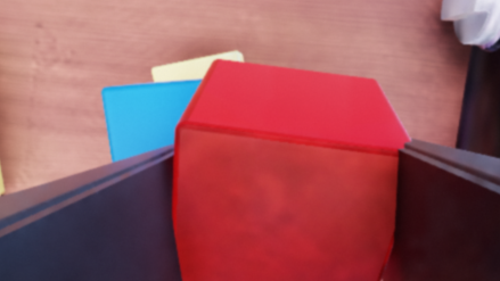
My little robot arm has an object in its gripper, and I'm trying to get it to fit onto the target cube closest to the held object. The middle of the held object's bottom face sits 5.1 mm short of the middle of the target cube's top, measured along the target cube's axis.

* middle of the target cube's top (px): (183, 154)
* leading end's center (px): (284, 145)
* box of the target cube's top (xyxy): [98, 75, 263, 229]
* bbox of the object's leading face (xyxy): [201, 55, 379, 219]
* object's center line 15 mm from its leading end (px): (285, 185)
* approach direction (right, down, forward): [-0.04, -0.20, 0.98]
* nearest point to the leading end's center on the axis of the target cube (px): (179, 159)
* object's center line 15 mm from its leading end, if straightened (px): (290, 161)
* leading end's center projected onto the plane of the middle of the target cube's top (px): (283, 141)

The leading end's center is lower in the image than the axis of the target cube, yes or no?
no

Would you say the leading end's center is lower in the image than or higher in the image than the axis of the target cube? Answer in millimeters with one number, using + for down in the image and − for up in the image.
-2.5

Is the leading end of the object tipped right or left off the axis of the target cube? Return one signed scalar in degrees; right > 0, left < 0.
3

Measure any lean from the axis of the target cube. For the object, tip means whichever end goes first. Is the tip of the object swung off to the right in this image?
Yes.

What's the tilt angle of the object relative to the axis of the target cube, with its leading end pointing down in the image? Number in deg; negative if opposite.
-16

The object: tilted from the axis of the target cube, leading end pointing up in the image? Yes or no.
yes

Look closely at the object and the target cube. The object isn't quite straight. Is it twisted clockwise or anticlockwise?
clockwise

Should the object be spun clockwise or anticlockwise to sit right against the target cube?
anticlockwise
